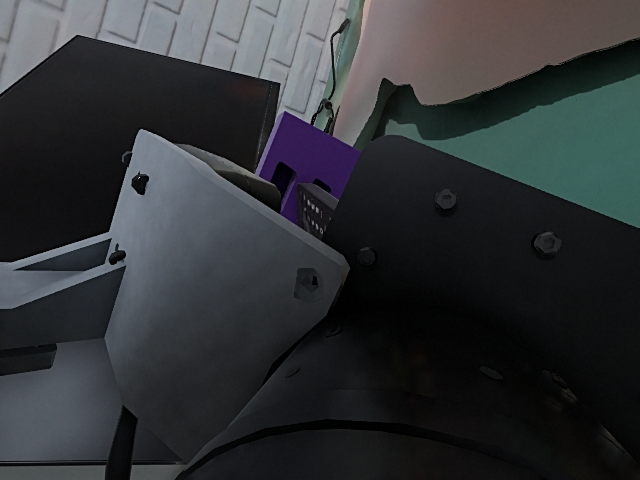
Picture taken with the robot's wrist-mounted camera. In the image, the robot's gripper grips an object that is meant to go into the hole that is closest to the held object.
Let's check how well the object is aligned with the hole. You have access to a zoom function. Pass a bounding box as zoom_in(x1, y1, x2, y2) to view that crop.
zoom_in(250, 150, 350, 250)
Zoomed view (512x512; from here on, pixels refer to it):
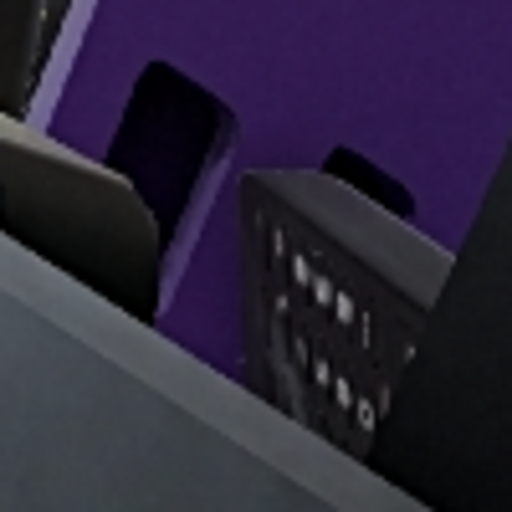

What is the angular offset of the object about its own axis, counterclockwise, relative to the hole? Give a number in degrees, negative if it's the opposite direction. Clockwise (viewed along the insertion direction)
28

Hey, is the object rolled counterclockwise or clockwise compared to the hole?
Counterclockwise
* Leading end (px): (284, 279)

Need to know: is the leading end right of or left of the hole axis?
Left
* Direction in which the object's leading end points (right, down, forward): [-0.40, -0.42, 0.82]
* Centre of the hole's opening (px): (331, 278)

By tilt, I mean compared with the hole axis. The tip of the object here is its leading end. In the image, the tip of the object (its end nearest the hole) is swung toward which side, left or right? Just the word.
left
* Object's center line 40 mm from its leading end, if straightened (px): (341, 326)

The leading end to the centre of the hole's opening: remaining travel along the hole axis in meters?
Unclear from this far: about 0.0000 to 0.0100 m. A closer look would help.
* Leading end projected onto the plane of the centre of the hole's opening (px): (277, 274)
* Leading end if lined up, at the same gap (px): (339, 284)

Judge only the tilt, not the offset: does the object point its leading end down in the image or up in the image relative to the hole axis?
Up

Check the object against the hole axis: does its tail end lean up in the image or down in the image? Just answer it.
Down
